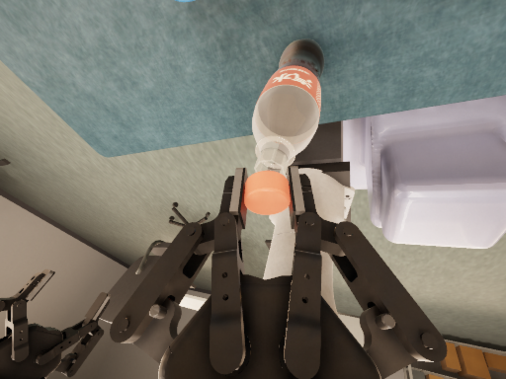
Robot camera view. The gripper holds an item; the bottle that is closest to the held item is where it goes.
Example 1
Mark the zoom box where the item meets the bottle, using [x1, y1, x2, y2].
[220, 120, 320, 220]
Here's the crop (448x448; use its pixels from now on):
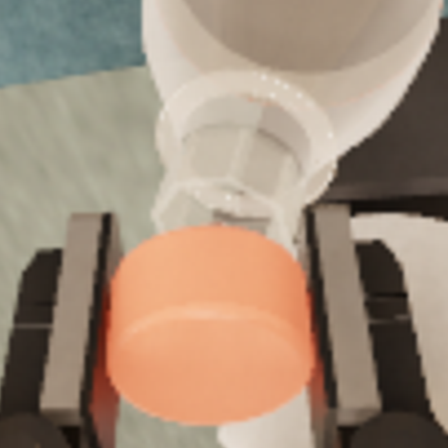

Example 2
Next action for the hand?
Swing the item's tail end 14 degrees to the left, pivoting on its leading end. Move the item 3.8 mm further from the camera. Then slide it straight on.

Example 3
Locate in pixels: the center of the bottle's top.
(220, 230)

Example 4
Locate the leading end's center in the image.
(208, 285)

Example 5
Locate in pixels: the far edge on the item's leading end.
(191, 340)

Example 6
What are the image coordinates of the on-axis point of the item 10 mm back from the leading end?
(209, 338)

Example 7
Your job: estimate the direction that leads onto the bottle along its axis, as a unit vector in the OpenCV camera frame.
[0.26, -0.74, 0.62]

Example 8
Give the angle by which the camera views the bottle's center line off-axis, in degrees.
46 degrees

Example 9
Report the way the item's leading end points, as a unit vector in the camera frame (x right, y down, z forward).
[0.03, -0.79, 0.61]

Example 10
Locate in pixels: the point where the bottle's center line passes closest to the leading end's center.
(199, 299)

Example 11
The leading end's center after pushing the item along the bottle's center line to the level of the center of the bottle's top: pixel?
(229, 216)
